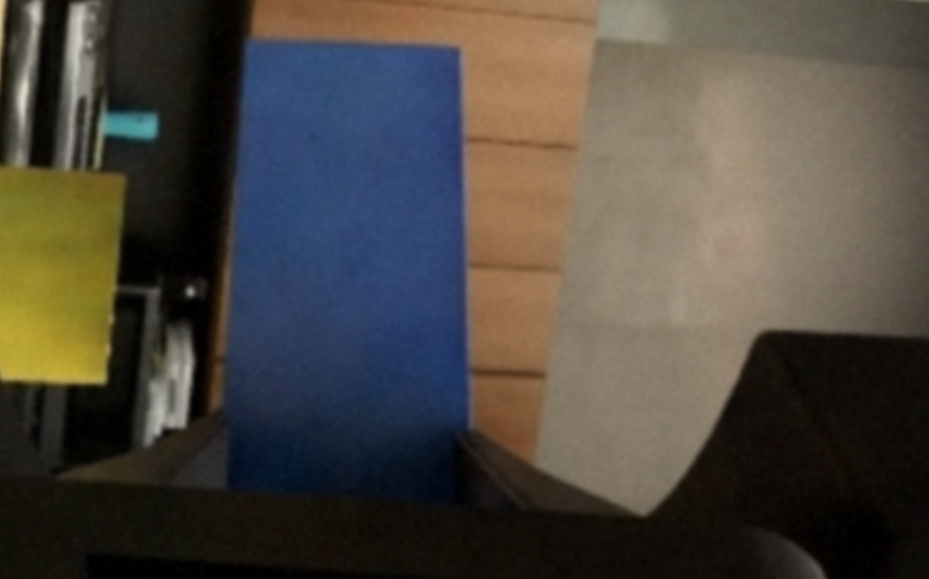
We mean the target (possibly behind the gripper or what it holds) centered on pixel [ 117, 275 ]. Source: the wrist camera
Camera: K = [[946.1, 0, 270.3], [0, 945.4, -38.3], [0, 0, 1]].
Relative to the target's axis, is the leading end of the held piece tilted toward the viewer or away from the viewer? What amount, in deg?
away, 12°

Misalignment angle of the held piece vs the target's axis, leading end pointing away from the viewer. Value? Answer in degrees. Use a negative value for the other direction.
12

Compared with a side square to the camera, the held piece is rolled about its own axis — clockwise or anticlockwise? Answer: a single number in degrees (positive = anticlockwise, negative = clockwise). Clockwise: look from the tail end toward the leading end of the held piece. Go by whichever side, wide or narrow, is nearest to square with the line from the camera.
-2
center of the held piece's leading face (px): (250,281)
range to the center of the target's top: 19.4 cm
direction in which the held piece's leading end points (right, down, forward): [-1.00, -0.02, 0.08]
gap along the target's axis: 25 mm
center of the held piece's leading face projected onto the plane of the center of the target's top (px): (116,273)
